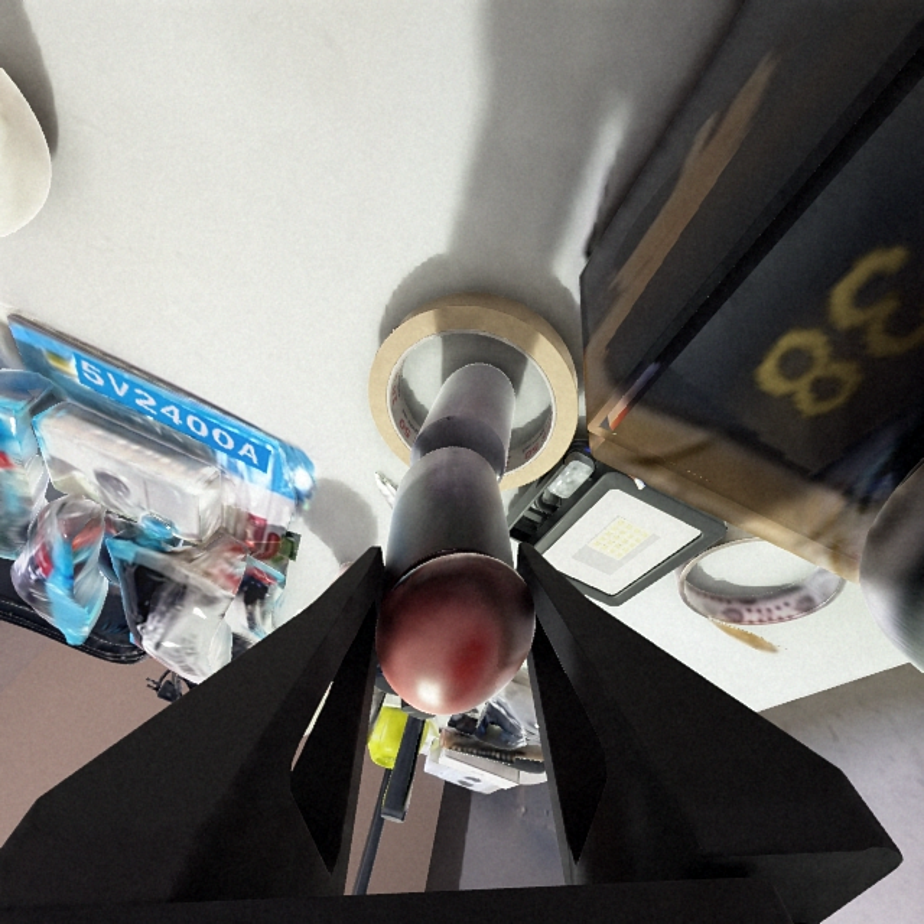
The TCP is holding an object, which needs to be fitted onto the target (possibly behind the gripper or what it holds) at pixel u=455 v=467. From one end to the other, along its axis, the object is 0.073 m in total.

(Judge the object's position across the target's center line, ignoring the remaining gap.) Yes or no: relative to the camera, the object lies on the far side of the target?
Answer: Yes

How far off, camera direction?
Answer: 5 mm too far from the camera.

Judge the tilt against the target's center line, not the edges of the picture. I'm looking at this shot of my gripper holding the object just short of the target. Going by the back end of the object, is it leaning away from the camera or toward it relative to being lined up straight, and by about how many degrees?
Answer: Toward the camera, 20°

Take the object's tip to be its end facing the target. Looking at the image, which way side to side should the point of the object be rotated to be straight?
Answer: Right
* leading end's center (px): [446, 506]
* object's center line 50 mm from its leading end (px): [448, 595]
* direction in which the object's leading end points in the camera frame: [-0.05, -0.37, 0.93]
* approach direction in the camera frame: [0.19, -0.61, 0.77]
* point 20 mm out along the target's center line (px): [444, 501]
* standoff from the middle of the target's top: 17 mm
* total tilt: 21°
